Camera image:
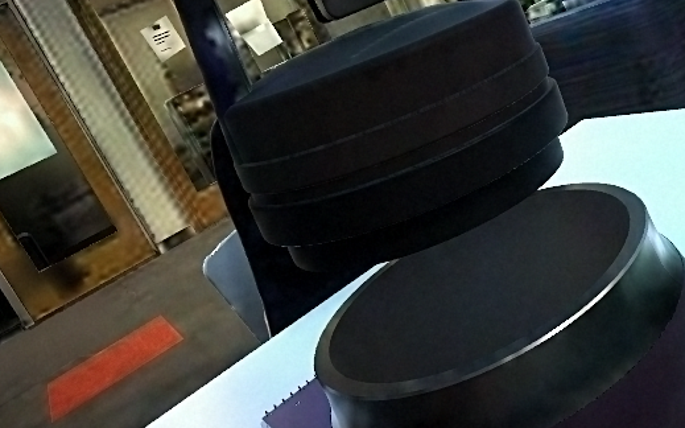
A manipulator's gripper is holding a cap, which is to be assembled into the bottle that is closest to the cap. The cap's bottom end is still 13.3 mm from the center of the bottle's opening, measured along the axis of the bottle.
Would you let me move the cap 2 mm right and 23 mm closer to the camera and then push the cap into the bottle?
No. Tilt the cap's back end 4 degrees left, pivoting on its leading end. Then make that move, and push it straight in.
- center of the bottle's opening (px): (477, 271)
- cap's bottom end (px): (428, 197)
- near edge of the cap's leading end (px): (448, 240)
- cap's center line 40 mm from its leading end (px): (366, 43)
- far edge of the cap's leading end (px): (415, 169)
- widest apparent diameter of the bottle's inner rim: 334 px
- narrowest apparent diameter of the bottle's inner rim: 131 px
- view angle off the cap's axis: 75 degrees
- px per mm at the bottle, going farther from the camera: 1.8
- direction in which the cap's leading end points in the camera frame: [0.34, 0.92, 0.21]
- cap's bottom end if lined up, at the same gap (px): (451, 219)
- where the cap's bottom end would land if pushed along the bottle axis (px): (452, 243)
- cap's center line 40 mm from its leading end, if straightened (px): (354, 48)
